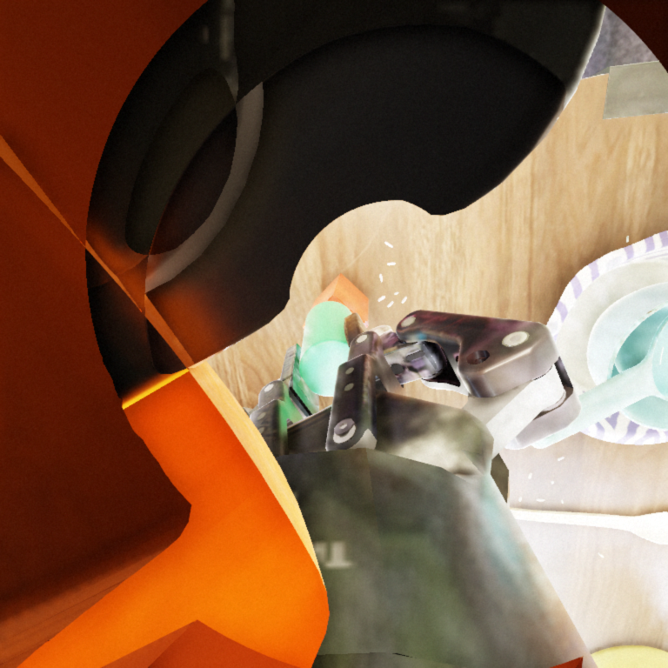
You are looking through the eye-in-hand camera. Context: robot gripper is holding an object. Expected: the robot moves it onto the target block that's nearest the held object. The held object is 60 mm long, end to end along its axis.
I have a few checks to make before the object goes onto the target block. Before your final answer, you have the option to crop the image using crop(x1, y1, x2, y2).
crop(270, 270, 430, 430)
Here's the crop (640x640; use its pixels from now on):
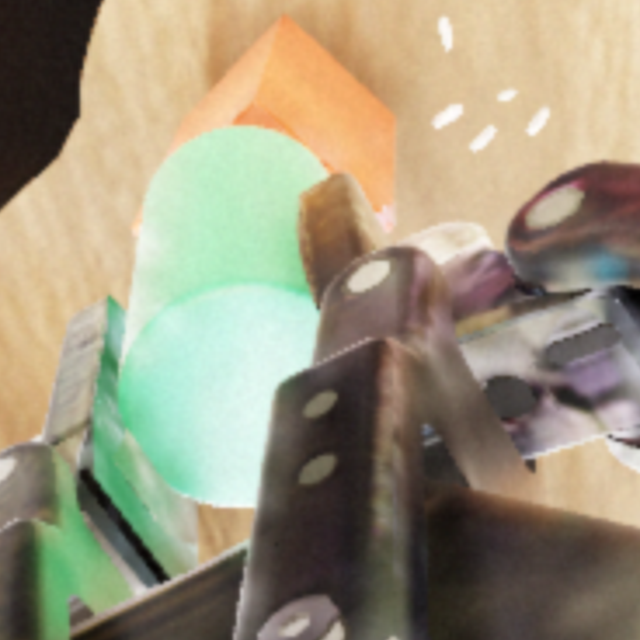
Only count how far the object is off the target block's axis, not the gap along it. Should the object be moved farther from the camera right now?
Yes
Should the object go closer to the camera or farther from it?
Farther
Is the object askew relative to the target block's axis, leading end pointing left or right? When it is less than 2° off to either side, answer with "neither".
left
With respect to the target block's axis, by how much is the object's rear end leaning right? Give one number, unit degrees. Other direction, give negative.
+6.9
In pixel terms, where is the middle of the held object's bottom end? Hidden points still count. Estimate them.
(240,216)
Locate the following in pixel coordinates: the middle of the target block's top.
(261,229)
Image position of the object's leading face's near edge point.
(265,125)
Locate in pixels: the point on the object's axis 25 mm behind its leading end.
(244,283)
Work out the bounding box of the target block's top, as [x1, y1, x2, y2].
[127, 97, 396, 352]
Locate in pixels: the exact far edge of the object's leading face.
(217,303)
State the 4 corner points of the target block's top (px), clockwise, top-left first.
(255,97), (396,227), (266,352), (127,230)
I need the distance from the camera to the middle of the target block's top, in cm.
23.1 cm
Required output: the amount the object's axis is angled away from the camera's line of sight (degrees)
20.9
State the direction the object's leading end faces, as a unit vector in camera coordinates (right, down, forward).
[-0.03, -0.38, 0.92]
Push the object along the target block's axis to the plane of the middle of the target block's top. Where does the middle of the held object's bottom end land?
(243,207)
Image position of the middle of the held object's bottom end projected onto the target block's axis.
(258,238)
